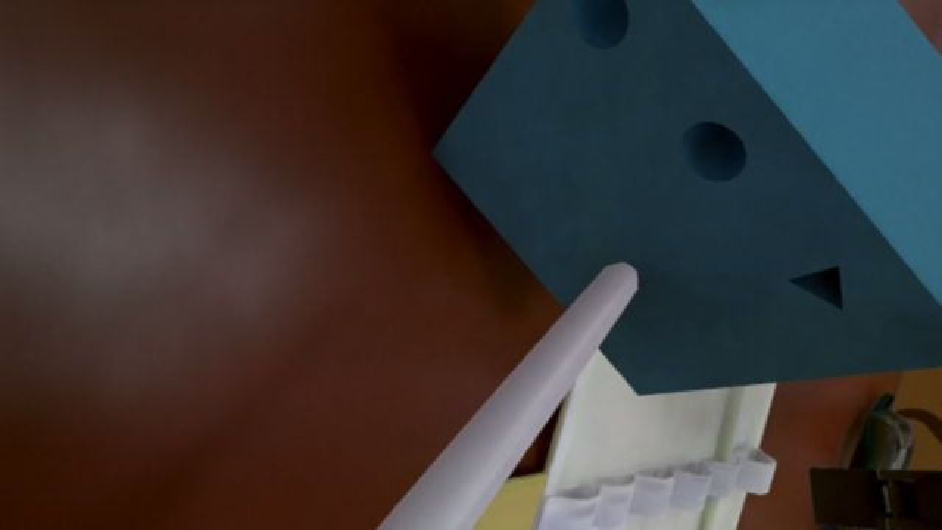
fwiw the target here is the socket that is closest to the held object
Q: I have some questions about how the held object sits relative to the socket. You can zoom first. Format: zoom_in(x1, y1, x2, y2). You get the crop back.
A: zoom_in(400, 20, 910, 530)
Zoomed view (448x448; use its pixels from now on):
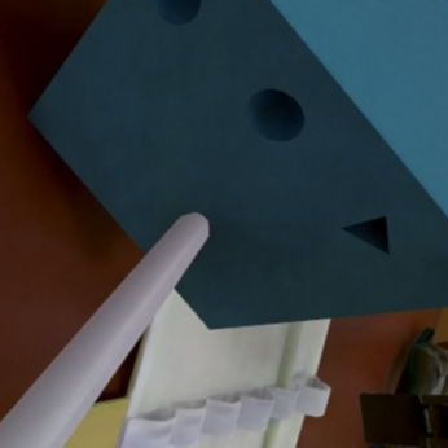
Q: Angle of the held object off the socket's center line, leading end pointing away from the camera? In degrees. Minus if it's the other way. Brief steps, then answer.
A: If it were straight, the held object would be seen about 53° from end-on
It's seen about 58° from end-on
Its tail end leans 58 - 53 = 5° away from the camera, so its leading end points toward the camera
So: -5
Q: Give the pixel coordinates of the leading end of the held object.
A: (199, 219)
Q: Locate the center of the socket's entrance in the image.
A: (274, 116)
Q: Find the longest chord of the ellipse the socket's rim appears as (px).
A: 61 px
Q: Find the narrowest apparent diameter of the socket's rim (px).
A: 49 px
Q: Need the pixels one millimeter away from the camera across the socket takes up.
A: 5.6
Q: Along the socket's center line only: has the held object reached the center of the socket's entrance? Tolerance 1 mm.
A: No
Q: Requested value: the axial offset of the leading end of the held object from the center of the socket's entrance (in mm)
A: 21.6 mm
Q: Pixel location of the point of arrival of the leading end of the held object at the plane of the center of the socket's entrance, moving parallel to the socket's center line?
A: (276, 134)
